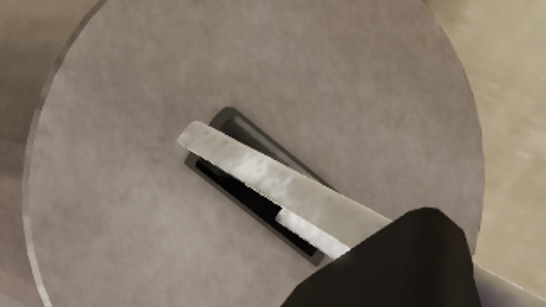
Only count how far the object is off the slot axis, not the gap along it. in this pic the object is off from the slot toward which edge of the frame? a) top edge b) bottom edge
a
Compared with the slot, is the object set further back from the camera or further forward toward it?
Further forward
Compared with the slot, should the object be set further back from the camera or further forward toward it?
Further back
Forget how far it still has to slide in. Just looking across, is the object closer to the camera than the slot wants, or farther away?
closer
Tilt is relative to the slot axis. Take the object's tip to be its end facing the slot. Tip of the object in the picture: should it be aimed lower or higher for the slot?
lower
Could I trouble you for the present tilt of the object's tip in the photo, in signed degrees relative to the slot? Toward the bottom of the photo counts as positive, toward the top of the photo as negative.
-6°
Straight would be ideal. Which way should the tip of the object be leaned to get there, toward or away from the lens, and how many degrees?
Toward the lens, 11°
